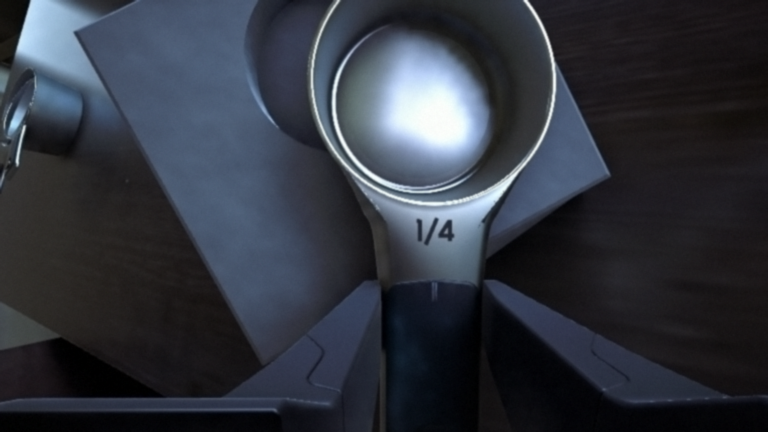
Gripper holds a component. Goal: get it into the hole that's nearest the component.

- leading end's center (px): (417, 105)
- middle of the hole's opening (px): (342, 55)
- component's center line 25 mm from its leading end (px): (434, 82)
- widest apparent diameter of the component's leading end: 184 px
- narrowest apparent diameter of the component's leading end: 178 px
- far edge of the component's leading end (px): (438, 15)
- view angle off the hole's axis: 19°
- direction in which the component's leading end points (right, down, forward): [-0.08, -0.05, 1.00]
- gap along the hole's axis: 2.3 mm
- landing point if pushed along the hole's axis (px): (416, 107)
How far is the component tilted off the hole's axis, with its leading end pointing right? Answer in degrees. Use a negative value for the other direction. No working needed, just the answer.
-1
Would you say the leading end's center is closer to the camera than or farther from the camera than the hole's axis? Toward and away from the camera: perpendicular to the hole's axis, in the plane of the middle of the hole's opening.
closer
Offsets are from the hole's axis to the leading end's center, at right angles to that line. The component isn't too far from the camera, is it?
No, it isn't.
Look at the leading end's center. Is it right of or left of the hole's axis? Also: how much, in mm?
right, 25.0 mm
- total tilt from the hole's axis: 1°
